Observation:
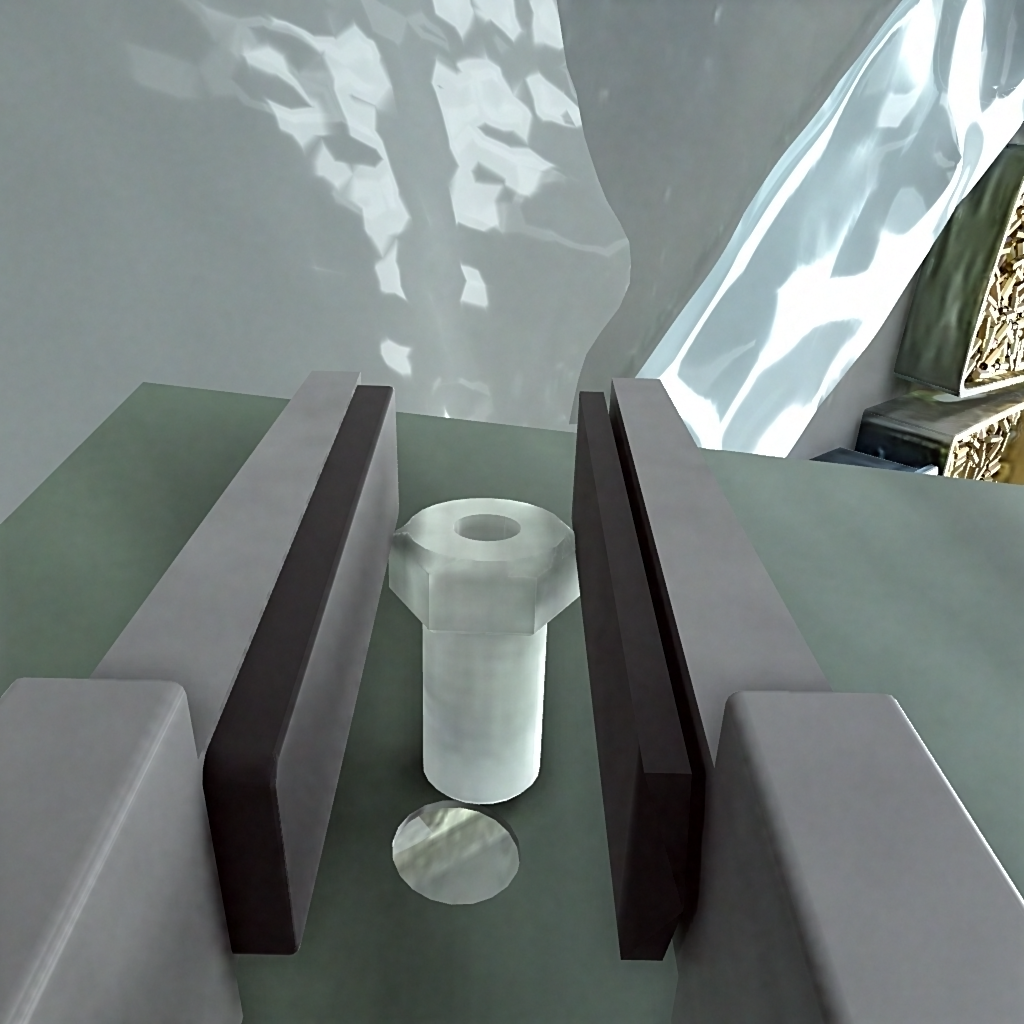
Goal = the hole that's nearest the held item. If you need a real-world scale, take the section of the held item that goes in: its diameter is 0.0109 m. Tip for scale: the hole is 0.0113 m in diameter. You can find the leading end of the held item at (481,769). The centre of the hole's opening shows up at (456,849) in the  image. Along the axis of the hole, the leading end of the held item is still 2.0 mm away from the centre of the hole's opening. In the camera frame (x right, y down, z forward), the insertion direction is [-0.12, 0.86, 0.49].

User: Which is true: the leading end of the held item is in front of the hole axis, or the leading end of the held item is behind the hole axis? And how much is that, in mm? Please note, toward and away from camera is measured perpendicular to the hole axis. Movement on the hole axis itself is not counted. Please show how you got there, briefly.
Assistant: Leading end at (481,769), hole at (456,849)
Gap along the axis ≈ 2.0 mm
Pushed straight in, it lands at (479,784)
Its miss has a component of 67.6 px away from the viewer
Scale that way ≈ 8.44 px/mm
Offset = 67.6 / 8.44 = 8.0 mm
=> Behind, 8.0 mm

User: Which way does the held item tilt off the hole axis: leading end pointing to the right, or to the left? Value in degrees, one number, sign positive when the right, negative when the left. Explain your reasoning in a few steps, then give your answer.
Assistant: Leading end at (481,769)
20 mm back along its center line: (485,580)
If it were straight, that would be at (504,597)
The difference has a component of 21.1 px to the left
At about 11.7 px/mm, that's 21.1 / 11.7 = 1.8 mm
Its tail end leans asin(1.8 / 20) = 5° that way, so its leading end points to the right
=> 5

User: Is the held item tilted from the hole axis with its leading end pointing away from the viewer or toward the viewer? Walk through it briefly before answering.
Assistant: If it were straight, the held item would be seen about 45° from end-on
It's seen about 52° from end-on
Its tail end leans 52 - 45 = 7° away from the viewer, so its leading end points toward the viewer
=> Toward
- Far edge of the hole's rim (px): (463,801)
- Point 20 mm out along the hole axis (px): (479,673)
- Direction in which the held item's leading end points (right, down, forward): [-0.03, 0.92, 0.38]
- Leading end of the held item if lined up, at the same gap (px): (458,834)
